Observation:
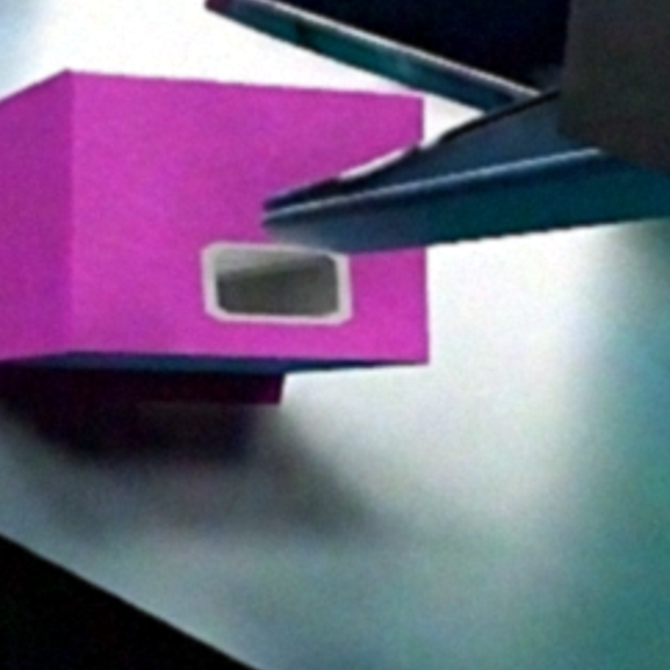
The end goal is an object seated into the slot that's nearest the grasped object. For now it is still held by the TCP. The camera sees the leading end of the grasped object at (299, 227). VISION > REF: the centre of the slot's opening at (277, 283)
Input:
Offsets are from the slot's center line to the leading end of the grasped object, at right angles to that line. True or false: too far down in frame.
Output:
False
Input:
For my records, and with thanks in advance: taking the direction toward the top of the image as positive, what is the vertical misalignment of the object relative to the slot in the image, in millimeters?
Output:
+4.1 mm
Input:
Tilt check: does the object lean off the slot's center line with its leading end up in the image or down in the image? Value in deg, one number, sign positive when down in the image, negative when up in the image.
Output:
1
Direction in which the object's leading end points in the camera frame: [-0.29, 0.19, 0.94]
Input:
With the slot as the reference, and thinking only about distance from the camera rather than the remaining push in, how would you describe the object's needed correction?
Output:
Further from the camera
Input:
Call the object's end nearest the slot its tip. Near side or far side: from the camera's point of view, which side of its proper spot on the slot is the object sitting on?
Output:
Near side
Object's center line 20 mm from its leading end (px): (423, 197)
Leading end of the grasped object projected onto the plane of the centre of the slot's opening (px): (222, 243)
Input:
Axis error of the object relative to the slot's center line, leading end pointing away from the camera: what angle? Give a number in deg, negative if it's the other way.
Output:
0
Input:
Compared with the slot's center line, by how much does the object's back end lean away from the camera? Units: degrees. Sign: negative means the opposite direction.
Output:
0
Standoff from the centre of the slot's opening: 14.7 mm
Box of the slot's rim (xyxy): [214, 248, 339, 318]
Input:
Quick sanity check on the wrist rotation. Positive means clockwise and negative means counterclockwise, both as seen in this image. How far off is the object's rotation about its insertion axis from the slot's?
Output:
10°
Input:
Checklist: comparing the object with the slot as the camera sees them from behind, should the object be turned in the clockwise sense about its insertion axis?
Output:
No
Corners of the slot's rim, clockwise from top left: (214, 248), (338, 254), (339, 318), (215, 313)
